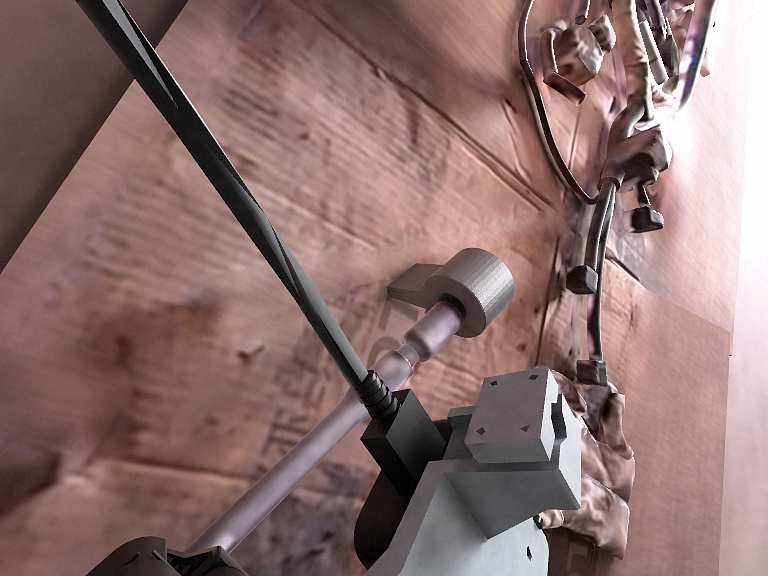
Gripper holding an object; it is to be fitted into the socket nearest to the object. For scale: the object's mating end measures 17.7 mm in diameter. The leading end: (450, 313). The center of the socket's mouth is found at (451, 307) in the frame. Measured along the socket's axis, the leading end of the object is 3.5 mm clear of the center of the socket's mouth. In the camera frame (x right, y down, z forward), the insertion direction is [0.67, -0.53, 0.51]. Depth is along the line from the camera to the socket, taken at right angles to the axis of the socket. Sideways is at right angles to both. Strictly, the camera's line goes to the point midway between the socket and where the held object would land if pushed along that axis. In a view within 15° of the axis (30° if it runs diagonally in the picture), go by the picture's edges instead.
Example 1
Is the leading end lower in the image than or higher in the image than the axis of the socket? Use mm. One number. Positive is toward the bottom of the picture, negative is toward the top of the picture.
1.8
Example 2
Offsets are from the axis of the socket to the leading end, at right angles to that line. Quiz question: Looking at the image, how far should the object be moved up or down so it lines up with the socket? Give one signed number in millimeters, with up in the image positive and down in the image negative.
+1.8 mm
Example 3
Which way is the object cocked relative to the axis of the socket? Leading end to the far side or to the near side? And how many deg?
5° to the near side
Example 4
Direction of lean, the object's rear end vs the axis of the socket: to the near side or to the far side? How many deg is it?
5° to the far side
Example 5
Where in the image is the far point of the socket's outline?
(444, 314)
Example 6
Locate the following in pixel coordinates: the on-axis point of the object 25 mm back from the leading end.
(419, 343)
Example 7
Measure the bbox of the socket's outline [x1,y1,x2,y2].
[437, 292, 466, 322]
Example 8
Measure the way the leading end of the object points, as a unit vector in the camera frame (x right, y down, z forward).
[0.70, -0.57, 0.44]
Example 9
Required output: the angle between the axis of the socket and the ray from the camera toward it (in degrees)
53
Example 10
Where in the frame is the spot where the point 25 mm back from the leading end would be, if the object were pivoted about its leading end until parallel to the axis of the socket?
(421, 342)
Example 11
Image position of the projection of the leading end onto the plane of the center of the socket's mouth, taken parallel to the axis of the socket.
(454, 310)
